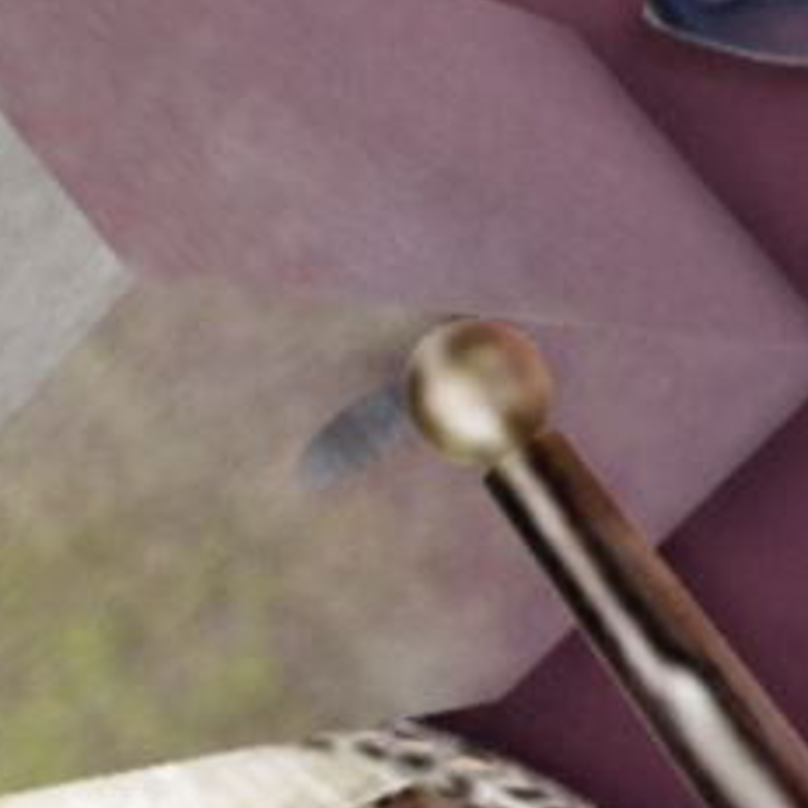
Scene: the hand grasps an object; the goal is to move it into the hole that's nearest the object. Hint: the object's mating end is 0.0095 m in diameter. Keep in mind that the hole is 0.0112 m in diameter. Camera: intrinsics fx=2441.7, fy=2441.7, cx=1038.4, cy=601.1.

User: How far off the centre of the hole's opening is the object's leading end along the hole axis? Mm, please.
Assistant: 0.1 mm

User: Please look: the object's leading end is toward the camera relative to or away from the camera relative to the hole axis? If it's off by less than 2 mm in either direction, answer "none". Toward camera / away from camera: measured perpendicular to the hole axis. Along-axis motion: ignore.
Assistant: toward

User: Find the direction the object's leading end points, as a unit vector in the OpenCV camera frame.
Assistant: [-0.61, -0.79, 0.10]

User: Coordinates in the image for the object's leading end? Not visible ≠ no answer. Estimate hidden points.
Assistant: (434, 335)

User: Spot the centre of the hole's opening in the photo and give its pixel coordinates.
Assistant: (363, 433)

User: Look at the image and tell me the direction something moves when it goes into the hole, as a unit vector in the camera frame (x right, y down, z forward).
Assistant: [-0.64, -0.75, 0.14]

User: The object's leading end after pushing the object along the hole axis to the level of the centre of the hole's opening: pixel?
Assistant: (433, 334)

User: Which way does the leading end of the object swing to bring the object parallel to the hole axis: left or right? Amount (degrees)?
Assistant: left, 2.4 deg

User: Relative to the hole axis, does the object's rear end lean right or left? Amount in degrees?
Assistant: left, 2.4 deg

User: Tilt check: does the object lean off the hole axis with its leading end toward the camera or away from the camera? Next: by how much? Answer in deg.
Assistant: toward, 2.6 deg

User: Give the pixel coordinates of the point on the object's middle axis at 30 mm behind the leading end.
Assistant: (706, 697)
